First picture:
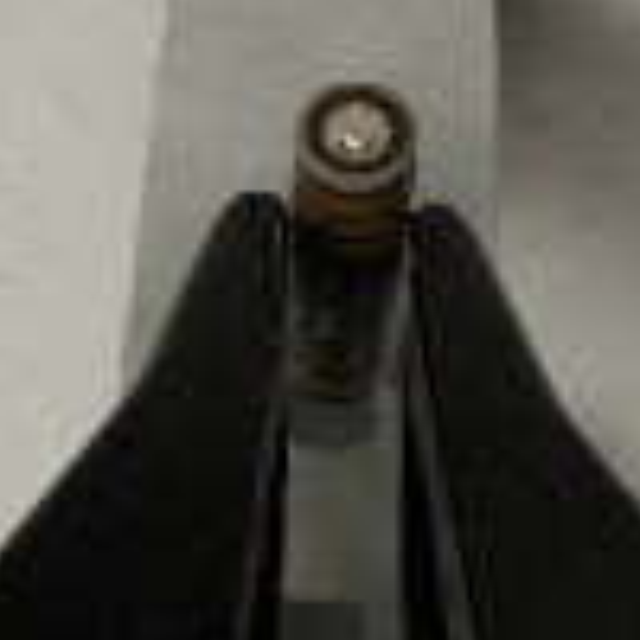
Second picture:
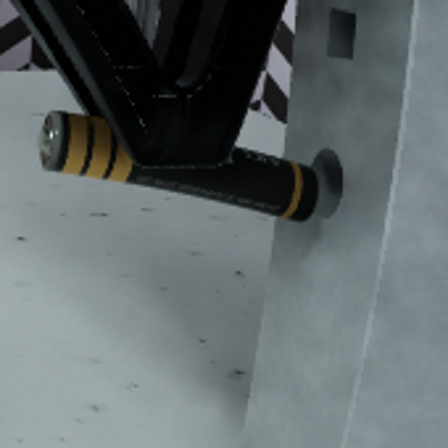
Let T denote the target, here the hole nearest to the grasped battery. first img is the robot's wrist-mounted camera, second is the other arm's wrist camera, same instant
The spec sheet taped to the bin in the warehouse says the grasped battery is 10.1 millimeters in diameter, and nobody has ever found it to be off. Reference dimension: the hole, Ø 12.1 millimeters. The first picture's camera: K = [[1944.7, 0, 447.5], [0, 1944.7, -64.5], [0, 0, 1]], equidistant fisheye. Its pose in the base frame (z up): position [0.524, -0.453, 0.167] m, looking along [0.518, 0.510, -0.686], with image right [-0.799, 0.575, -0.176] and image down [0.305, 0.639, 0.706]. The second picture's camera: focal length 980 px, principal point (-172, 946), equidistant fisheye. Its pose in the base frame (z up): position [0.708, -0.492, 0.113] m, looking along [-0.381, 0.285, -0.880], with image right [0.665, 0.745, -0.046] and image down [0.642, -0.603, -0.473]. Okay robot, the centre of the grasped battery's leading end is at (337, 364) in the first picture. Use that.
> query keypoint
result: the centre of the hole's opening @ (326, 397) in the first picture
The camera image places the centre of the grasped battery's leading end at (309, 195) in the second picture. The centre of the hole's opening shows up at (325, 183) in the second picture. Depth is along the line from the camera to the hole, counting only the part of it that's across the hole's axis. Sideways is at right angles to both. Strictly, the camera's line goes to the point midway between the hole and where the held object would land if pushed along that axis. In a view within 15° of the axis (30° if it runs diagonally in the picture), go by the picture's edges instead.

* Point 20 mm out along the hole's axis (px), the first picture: (331, 287)
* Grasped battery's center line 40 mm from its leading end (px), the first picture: (355, 148)
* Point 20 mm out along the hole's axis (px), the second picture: (207, 163)
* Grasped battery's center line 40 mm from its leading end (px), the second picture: (63, 142)
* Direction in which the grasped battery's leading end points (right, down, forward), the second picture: [1.00, 0.02, 0.03]
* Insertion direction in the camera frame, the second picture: [1.00, -0.05, -0.03]
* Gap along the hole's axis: 2.0 mm
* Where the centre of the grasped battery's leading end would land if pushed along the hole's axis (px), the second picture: (320, 198)
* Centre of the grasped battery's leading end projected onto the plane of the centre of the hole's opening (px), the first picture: (336, 374)
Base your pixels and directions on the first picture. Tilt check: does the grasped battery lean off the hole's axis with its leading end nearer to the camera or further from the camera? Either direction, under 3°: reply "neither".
Further
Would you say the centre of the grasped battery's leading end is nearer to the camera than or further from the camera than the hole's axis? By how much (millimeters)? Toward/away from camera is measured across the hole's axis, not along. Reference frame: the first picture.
Further, 2.7 mm
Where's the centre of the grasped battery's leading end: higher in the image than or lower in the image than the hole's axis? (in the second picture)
Lower
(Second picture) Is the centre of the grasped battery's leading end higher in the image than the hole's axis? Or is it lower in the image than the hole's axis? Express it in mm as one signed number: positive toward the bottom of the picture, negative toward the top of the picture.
2.6
